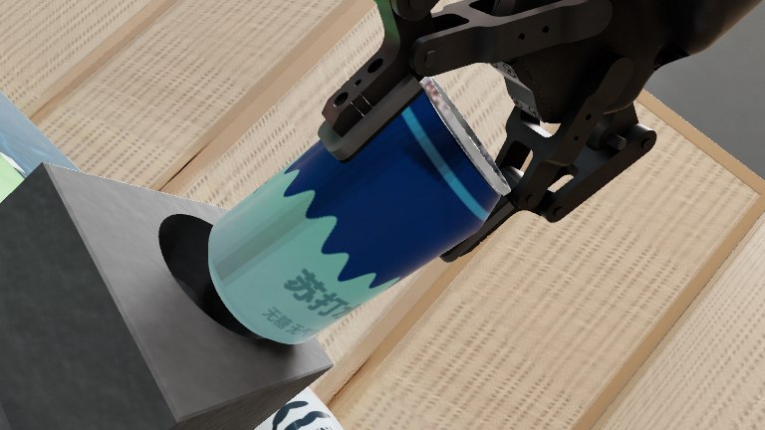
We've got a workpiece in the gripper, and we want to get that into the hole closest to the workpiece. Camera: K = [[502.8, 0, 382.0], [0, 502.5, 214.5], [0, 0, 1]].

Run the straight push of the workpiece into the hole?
No. Tilt the workpiece's tail end 4° up in the image and 8° farther from the camera, pivoting on its leading end. Shift the workpiece 12.8 mm up in the image and 2.1 mm closer to the camera. Then push it straight in.
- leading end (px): (255, 285)
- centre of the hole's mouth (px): (224, 273)
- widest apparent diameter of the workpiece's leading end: 123 px
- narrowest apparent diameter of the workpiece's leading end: 69 px
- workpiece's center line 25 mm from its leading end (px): (296, 256)
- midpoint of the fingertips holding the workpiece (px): (388, 201)
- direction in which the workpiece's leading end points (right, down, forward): [-0.79, 0.55, 0.28]
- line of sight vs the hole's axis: 64°
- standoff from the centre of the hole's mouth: 6.1 mm
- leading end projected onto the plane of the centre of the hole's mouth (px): (245, 293)
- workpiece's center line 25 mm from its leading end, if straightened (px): (296, 250)
